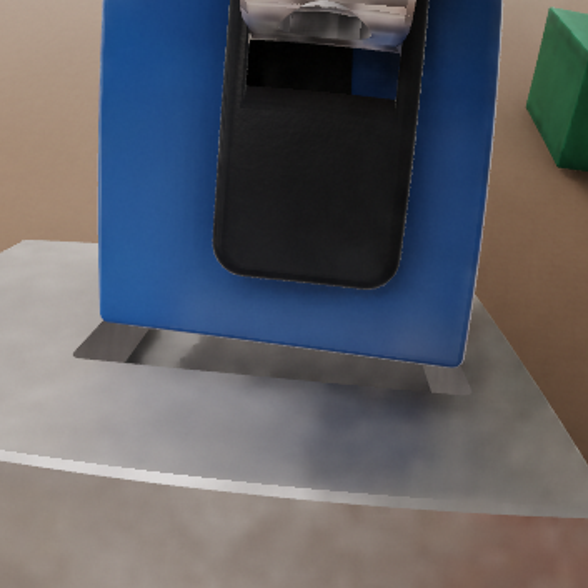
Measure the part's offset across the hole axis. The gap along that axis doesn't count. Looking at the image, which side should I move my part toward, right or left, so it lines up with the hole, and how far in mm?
Left, 3.3 mm
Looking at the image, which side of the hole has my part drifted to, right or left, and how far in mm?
Right, 3.3 mm
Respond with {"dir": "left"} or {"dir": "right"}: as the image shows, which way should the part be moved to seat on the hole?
{"dir": "left"}
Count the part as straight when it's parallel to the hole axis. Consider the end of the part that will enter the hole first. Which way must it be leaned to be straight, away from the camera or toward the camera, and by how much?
Away from the camera, 1.6°
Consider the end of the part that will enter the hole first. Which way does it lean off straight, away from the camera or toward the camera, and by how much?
Toward the camera, 1.6°
